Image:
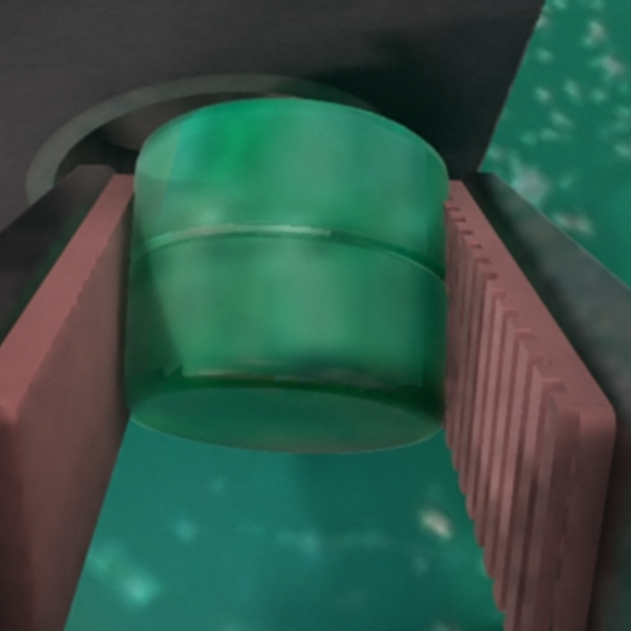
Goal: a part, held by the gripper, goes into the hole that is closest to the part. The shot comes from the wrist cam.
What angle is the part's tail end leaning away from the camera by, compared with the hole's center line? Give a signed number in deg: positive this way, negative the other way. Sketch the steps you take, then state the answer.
If it were straight, the part would be seen about 60° from end-on
It's seen about 64° from end-on
Its tail end leans 64 - 60 = 4° away from the camera, so its leading end points towards the camera
Answer: 4

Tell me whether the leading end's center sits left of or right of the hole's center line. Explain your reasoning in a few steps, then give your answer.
Leading end at [293, 170], hole at [217, 186]
Gap along the axis ≈ 7.2 mm
Pushed straight in, it lands at [284, 110]
Its miss has a component of 76.0 px right
Scale that way ≈ 9.07 px/mm
Offset = 76.0 / 9.07 = 8.4 mm
Answer: Right

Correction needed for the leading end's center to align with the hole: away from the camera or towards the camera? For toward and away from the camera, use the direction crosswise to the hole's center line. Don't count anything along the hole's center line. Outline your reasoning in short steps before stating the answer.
Leading end at [293, 170], hole at [217, 186]
Gap along the axis ≈ 7.2 mm
Pushed straight in, it lands at [284, 110]
Its miss has a component of 66.2 px towards the camera
Scale that way ≈ 4.89 px/mm
Offset = 66.2 / 4.89 = 13.5 mm
Answer: Away

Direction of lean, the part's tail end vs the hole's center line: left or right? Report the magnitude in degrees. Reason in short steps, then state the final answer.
Leading end at [293, 170]
20 mm back along its center line: [281, 359]
If it were straight, that would be at [321, 352]
The difference has a component of 39.8 px left
At about 10.38 px/mm, that's 39.8 / 10.38 = 3.8 mm
Its tail end leans asin(3.8 / 20) = 11° that way, so its leading end points right
Answer: 11 deg left
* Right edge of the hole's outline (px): [377, 165]
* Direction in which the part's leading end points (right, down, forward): [0.06, -0.96, 0.26]
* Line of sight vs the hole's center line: 60 deg
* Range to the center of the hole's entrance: 12.5 cm
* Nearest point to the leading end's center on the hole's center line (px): [224, 241]
